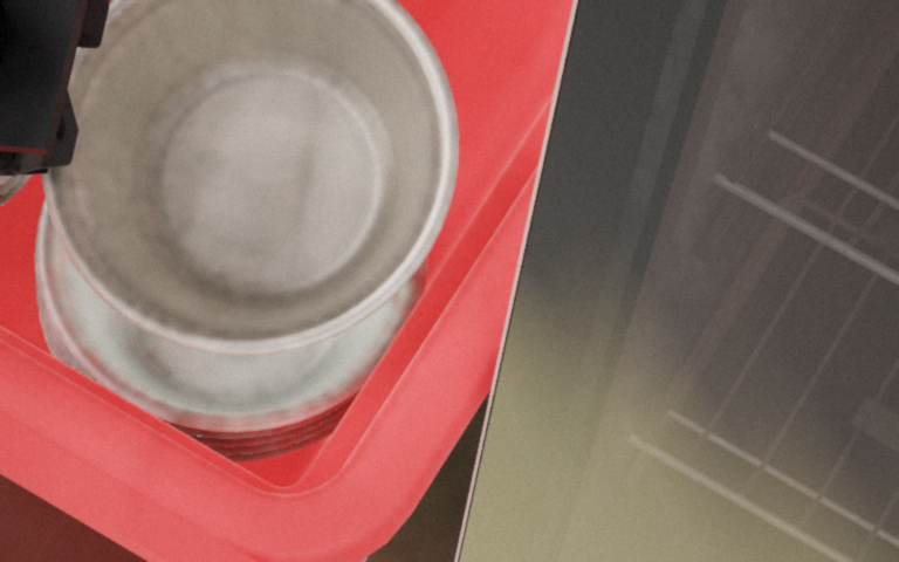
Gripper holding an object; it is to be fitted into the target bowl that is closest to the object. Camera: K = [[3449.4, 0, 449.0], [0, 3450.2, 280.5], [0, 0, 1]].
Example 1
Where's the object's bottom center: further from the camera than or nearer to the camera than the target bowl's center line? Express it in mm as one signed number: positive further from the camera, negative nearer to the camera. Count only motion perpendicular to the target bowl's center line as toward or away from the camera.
8
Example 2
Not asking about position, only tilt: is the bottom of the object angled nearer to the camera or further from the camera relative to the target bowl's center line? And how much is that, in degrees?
Further, 12 degrees
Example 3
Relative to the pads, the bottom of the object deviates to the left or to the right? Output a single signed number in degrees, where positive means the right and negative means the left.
-17
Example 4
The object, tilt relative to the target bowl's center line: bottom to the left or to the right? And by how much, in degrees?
Right, 7 degrees
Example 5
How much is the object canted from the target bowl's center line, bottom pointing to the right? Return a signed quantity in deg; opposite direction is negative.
7
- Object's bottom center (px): (267, 181)
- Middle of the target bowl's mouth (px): (234, 246)
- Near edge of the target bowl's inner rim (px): (229, 416)
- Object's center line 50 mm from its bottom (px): (250, 150)
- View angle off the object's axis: 14 degrees
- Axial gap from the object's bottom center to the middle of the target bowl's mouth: 44 mm
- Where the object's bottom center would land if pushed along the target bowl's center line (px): (265, 229)
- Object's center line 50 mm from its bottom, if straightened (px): (269, 122)
